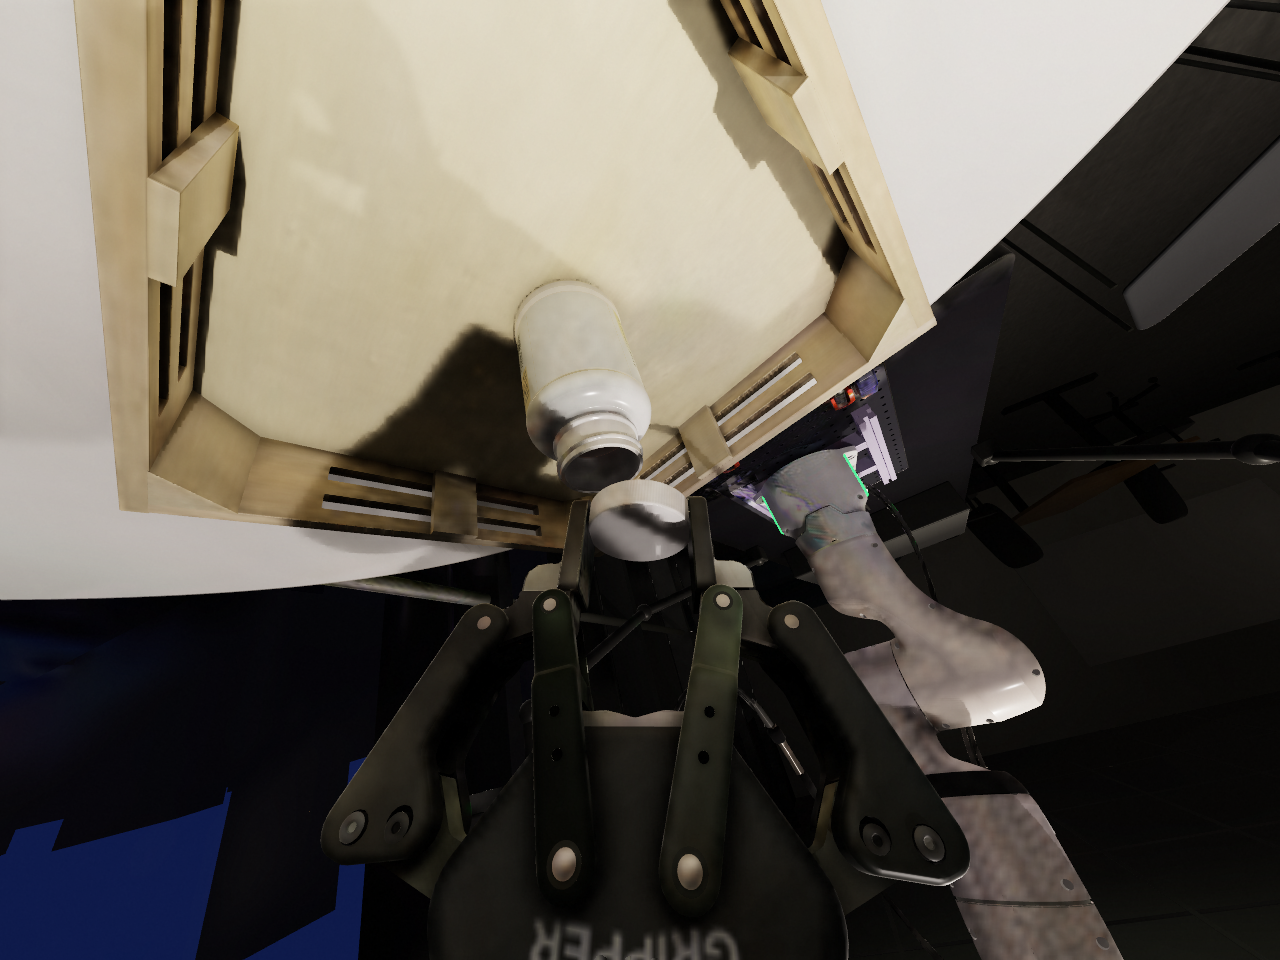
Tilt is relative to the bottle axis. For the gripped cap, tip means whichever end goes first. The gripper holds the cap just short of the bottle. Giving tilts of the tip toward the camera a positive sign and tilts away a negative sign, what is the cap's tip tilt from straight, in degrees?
-11°
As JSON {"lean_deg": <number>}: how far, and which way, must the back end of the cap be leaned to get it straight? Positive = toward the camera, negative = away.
{"lean_deg": -11}
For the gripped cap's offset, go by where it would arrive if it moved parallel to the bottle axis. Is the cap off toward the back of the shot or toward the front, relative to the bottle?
Toward the back
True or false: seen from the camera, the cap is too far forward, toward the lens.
False
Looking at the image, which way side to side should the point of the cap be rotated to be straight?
Left
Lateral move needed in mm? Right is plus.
-10.4 mm
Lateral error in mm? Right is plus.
10.4 mm
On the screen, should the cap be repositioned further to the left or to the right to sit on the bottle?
It should be repositioned further to the left.
